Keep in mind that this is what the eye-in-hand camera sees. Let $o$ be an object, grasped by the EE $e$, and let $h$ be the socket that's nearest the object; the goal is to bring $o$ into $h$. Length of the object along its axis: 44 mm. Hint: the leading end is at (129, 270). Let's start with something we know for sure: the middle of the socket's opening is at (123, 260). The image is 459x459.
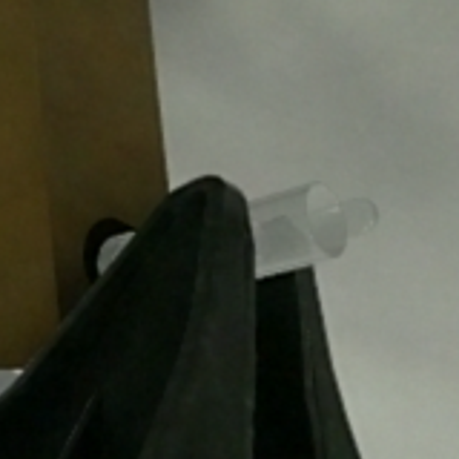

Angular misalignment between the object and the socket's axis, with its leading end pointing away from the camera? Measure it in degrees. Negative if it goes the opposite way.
-3

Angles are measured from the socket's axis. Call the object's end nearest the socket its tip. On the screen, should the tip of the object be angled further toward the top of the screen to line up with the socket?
Yes

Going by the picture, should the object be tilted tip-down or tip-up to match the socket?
tip-up

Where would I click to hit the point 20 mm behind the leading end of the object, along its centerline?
(224, 248)

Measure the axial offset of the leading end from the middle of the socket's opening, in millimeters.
0.8

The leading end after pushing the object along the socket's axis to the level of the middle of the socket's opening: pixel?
(125, 271)

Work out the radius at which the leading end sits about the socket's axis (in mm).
2.0
